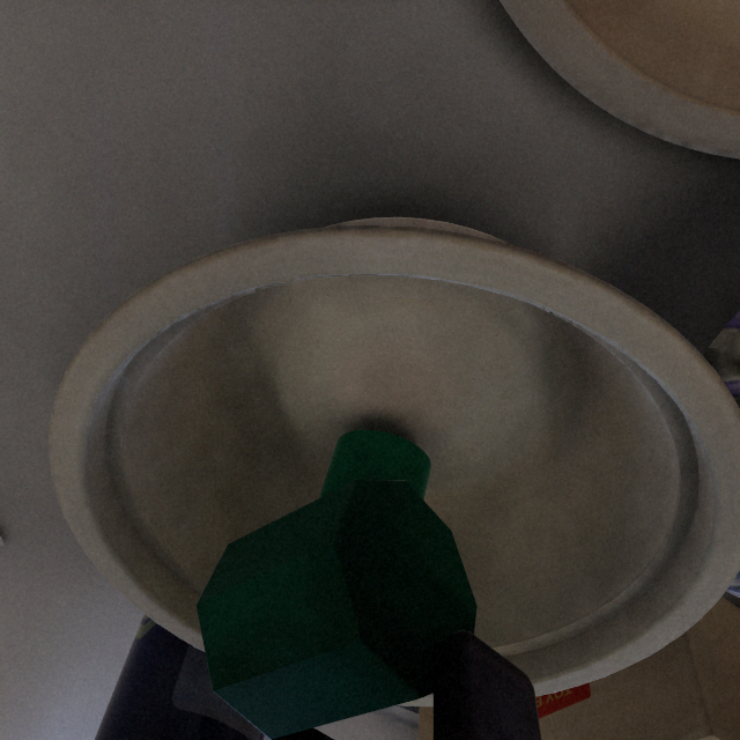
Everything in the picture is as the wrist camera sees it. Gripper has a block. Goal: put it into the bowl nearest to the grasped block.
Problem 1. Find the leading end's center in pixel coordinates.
(361, 535)
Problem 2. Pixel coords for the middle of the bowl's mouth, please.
(386, 538)
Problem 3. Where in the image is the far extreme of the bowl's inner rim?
(366, 686)
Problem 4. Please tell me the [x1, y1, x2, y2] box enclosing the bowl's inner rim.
[85, 278, 713, 690]
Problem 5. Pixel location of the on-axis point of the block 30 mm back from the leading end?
(324, 652)
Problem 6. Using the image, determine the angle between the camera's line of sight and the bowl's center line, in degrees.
52 degrees
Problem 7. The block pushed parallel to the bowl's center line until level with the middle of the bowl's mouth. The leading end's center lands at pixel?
(363, 524)
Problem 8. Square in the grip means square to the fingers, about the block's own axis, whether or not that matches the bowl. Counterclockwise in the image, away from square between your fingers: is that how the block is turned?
No
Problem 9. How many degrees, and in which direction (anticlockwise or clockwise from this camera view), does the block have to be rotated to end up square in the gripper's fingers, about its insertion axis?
6°, anticlockwise
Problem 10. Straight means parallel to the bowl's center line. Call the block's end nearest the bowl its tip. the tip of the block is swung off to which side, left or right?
right
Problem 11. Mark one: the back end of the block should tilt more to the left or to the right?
right
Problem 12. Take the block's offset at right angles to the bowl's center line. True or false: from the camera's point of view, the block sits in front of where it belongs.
True
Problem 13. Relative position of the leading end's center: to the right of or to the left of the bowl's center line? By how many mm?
Left, 5.6 mm
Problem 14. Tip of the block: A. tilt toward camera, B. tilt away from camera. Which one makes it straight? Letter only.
A
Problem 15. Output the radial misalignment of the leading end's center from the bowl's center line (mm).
6.8 mm
